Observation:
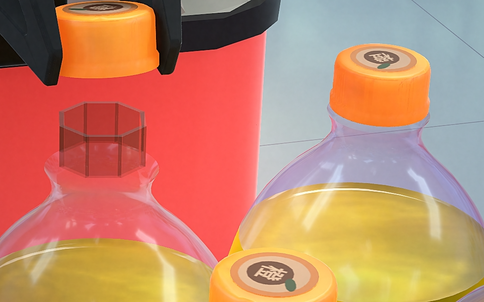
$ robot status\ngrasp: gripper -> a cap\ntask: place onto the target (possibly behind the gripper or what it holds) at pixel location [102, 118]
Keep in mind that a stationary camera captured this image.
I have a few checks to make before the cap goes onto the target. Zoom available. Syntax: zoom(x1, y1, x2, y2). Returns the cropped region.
zoom(20, 0, 220, 200)
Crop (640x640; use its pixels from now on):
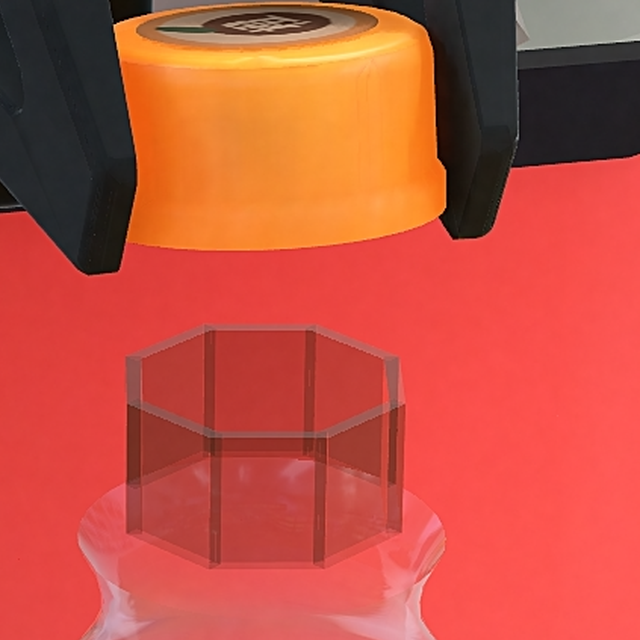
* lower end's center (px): [265, 211]
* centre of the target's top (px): [264, 379]
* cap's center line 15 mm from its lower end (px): [258, 41]
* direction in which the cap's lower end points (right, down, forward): [0.02, 0.97, 0.26]
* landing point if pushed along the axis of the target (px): [262, 377]
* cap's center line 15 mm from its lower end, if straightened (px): [268, 50]
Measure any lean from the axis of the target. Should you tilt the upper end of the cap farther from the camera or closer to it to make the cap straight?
closer
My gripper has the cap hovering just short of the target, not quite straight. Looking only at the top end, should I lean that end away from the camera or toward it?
Toward the camera.
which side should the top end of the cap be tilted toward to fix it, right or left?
right
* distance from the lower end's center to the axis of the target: 0.6 mm
